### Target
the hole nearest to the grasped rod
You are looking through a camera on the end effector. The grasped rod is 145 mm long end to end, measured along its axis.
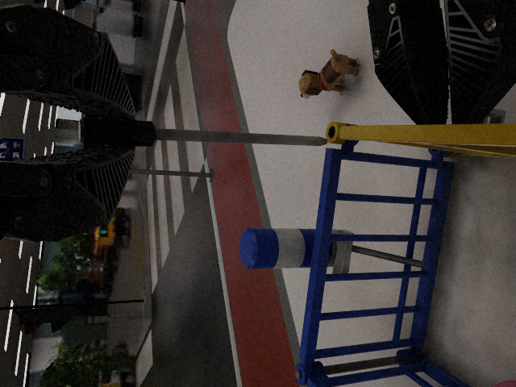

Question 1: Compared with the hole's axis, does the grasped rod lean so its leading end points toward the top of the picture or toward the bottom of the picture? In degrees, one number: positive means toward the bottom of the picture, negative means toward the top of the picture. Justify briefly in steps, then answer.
Leading end at (325, 141)
50 mm back along its center line: (257, 138)
If it were straight, that would be at (254, 132)
The difference has a component of 5.1 px toward the bottom of the picture
At about 1.72 px/mm, that's 5.1 / 1.72 = 3.0 mm
Its rear end leans asin(3.0 / 50) = 3° that way, so its leading end points toward the top of the picture
So: -3
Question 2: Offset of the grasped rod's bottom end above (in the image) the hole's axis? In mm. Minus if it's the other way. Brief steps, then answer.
Leading end at (325, 141), hole at (331, 132)
Gap along the axis ≈ 1.9 mm
Pushed straight in, it lands at (328, 141)
Its miss has a component of 10.0 px toward the bottom of the picture
Scale that way ≈ 1.58 px/mm
Offset = 10.0 / 1.58 = 6.3 mm
So: -6.3
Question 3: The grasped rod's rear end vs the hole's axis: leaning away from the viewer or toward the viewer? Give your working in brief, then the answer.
Leading end at (325, 141)
50 mm back along its center line: (257, 138)
If it were straight, that would be at (254, 132)
The difference has a component of 3.1 px toward the viewer
At about 0.65 px/mm, that's 3.1 / 0.65 = 4.8 mm
Its rear end leans asin(4.8 / 50) = 6° that way, so its leading end points away from the viewer
So: Toward
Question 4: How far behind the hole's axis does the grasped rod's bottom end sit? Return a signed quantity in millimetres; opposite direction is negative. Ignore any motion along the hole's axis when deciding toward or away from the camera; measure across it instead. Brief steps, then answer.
Leading end at (325, 141), hole at (331, 132)
Gap along the axis ≈ 1.9 mm
Pushed straight in, it lands at (328, 141)
Its miss has a component of 1.6 px away from the viewer
Scale that way ≈ 0.86 px/mm
Offset = 1.6 / 0.86 = 1.9 mm
So: 1.9
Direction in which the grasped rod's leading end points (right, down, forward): [0.88, -0.03, 0.47]
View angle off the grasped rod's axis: 52 deg
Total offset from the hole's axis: 6.6 mm
